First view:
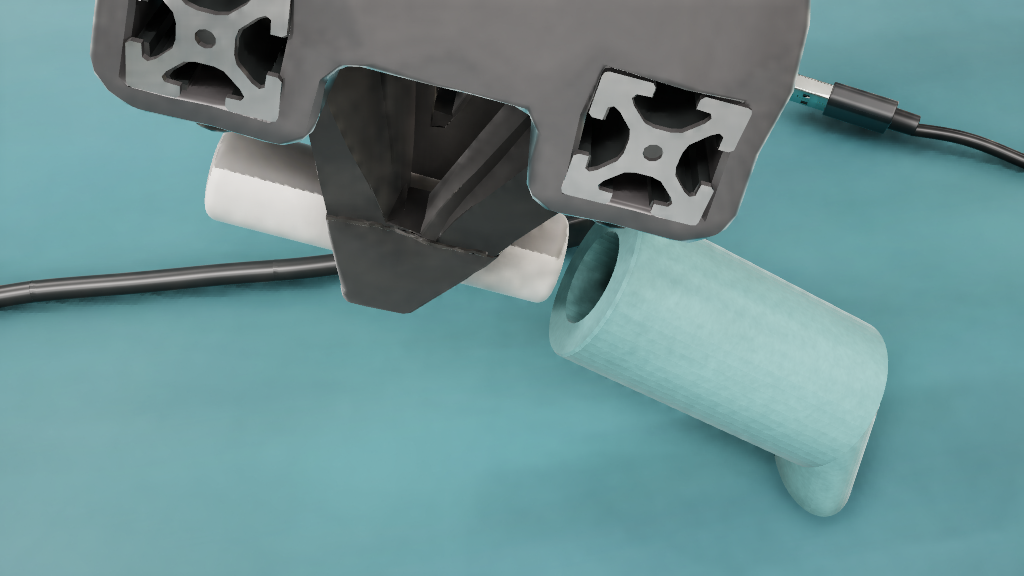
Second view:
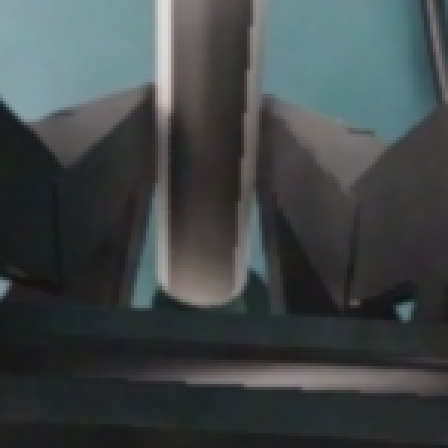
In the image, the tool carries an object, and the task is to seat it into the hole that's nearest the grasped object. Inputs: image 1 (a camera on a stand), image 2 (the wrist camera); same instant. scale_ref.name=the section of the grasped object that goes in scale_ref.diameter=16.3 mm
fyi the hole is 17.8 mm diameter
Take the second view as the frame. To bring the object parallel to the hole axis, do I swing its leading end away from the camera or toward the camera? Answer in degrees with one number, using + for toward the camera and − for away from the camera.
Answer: -13
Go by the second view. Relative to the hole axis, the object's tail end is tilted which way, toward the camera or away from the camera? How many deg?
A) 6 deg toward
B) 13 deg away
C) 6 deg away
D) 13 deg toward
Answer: B
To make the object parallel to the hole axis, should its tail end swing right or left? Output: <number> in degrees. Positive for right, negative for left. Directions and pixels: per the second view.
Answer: 1
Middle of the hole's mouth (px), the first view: (591, 276)
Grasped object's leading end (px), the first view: (557, 260)
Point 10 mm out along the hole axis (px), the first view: (542, 252)
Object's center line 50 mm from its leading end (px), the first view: (270, 182)
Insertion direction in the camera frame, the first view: [0.87, 0.41, 0.27]
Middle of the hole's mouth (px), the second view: (198, 306)
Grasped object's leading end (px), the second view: (201, 282)
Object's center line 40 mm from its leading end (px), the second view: (212, 72)
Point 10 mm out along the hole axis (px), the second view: (200, 271)
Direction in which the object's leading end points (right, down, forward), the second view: [-0.03, 0.87, 0.50]
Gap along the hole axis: 7 mm
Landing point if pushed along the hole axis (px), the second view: (200, 305)
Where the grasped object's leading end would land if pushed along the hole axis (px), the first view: (590, 276)
